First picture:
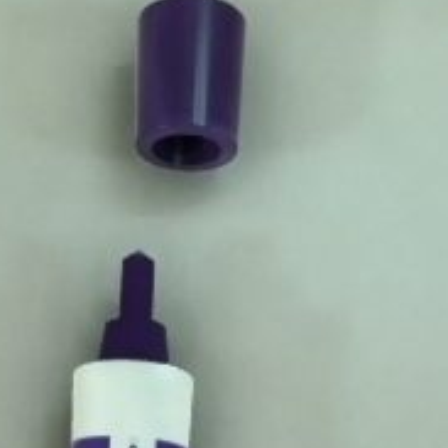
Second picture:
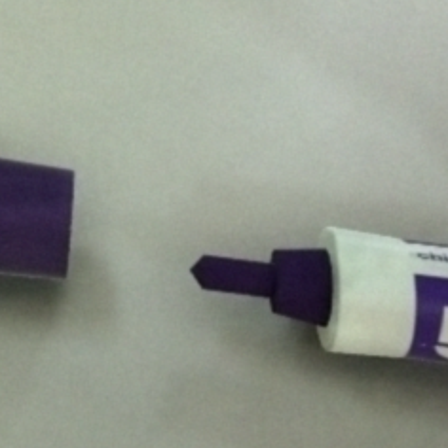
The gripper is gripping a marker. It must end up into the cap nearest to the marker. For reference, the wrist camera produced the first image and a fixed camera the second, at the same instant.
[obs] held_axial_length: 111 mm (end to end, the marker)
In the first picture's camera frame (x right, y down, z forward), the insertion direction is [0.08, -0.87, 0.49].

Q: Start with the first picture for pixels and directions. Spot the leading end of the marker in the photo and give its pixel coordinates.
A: [138, 249]

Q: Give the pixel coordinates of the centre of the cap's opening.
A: [186, 150]

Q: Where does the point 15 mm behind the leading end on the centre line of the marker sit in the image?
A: [134, 347]

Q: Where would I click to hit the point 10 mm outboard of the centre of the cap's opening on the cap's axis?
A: [183, 208]

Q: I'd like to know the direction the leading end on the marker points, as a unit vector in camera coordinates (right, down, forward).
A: [0.07, -0.87, 0.49]

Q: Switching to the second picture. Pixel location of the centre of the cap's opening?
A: [71, 224]

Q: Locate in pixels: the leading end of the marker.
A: [188, 270]

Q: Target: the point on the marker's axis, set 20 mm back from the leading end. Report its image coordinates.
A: [332, 288]

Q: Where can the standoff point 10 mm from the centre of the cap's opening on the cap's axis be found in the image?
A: [137, 233]

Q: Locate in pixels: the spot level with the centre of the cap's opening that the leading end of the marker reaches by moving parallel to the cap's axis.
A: [69, 253]

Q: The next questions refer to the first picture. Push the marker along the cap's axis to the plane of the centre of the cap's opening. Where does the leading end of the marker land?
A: [145, 146]

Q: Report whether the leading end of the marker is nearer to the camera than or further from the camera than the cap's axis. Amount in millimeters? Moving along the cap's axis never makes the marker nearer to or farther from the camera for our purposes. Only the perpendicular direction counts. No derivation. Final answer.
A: 0.6 mm nearer

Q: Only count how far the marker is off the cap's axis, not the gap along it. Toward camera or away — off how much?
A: 0.6 mm toward the camera.

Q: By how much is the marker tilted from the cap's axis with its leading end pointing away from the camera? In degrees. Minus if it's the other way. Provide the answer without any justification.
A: 0

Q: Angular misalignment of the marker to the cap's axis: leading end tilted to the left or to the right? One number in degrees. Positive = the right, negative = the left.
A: -1
